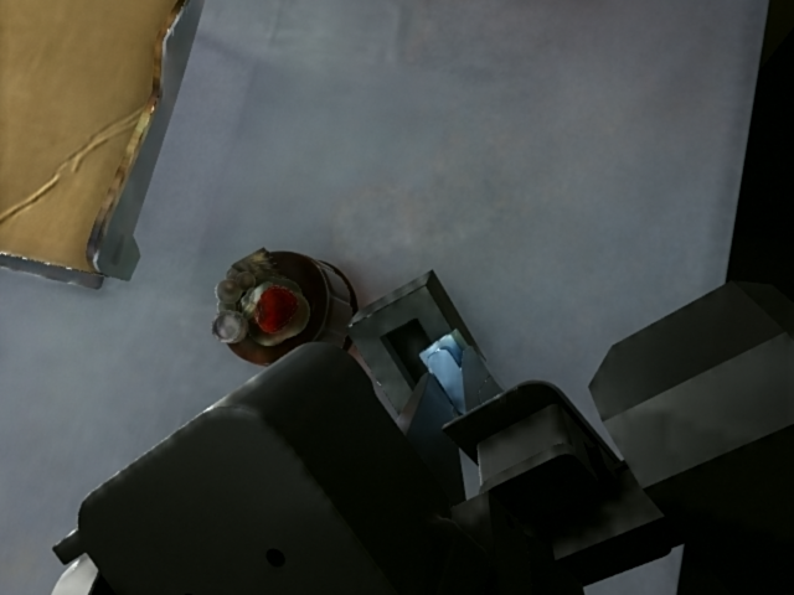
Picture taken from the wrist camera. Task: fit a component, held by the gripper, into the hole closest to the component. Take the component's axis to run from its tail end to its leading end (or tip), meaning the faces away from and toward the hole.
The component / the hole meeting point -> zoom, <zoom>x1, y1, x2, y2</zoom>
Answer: <zoom>350, 160, 660, 470</zoom>
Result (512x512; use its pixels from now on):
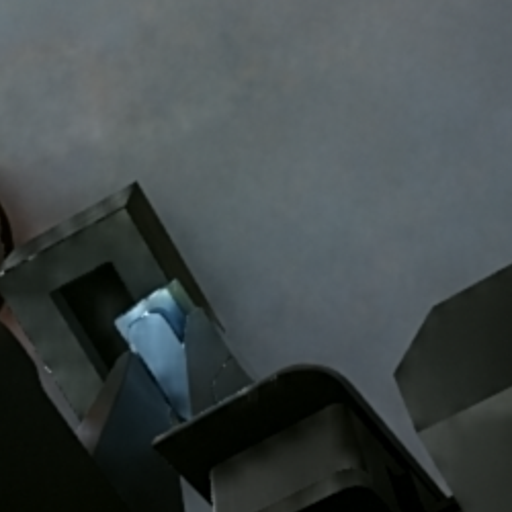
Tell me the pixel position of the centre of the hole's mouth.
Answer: (113, 333)
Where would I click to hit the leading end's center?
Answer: (186, 349)
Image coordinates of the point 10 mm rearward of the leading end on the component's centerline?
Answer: (176, 361)
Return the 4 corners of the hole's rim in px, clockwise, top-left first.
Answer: (47, 293), (110, 260), (178, 373), (115, 403)
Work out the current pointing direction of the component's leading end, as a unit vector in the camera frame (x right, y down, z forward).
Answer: [0.35, -0.15, 0.92]
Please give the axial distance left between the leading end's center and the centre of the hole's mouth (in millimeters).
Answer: 4 mm
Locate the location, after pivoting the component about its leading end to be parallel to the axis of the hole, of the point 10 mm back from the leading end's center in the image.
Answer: (184, 366)
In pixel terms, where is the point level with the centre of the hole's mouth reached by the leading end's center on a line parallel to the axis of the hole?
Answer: (187, 342)
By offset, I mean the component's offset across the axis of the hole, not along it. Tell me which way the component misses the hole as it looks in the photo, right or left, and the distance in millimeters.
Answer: Right, 18 millimeters
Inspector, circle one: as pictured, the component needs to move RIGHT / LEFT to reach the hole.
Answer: Left
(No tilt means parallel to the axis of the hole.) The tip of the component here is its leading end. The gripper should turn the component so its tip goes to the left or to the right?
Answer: So the tip goes to the left.
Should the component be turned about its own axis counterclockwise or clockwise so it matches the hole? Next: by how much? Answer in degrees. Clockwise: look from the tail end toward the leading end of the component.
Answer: clockwise, 6°
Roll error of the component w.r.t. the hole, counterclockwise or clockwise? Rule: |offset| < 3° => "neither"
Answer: counterclockwise
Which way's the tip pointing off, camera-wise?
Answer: Away from the camera.
